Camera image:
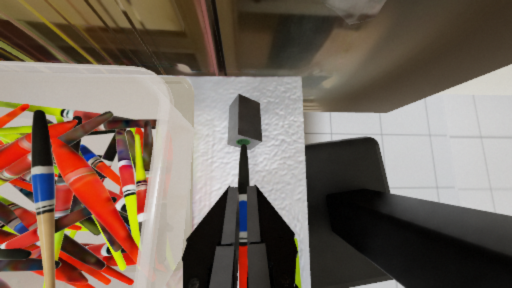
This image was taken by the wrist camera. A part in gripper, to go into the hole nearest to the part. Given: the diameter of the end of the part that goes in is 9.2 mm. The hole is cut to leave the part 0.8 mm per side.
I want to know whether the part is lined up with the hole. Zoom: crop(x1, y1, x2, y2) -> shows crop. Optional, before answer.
crop(200, 100, 300, 200)
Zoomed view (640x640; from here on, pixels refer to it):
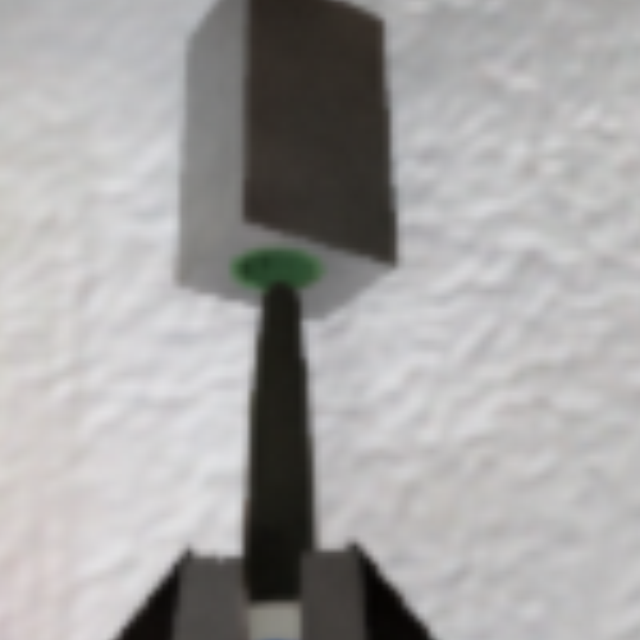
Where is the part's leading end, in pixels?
(280, 288)
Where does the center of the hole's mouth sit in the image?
(276, 270)
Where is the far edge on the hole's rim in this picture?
(276, 288)
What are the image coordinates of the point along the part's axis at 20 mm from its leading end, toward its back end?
(280, 428)
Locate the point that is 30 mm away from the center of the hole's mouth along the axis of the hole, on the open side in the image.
(277, 478)
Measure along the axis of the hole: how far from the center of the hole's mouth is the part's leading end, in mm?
4.3 mm
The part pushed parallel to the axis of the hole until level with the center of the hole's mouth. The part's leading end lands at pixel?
(280, 260)
